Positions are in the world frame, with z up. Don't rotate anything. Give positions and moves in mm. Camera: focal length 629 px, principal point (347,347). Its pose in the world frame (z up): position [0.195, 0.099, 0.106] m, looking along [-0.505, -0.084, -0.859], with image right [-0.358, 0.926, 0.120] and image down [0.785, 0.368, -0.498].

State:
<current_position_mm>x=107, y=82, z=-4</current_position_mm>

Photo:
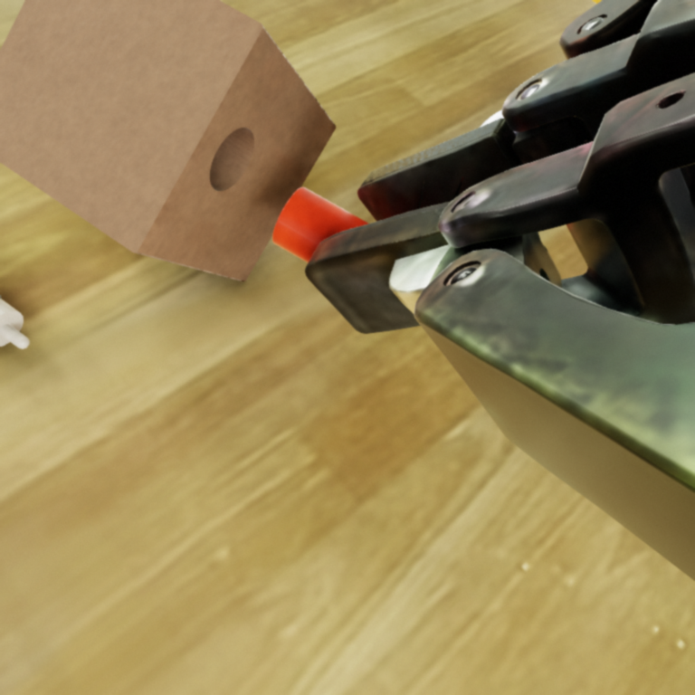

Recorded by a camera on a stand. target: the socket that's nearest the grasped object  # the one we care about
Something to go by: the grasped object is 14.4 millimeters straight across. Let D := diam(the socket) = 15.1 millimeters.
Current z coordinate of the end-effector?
-4
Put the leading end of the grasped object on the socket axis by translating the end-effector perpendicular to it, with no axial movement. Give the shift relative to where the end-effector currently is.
x=2, y=0, z=9
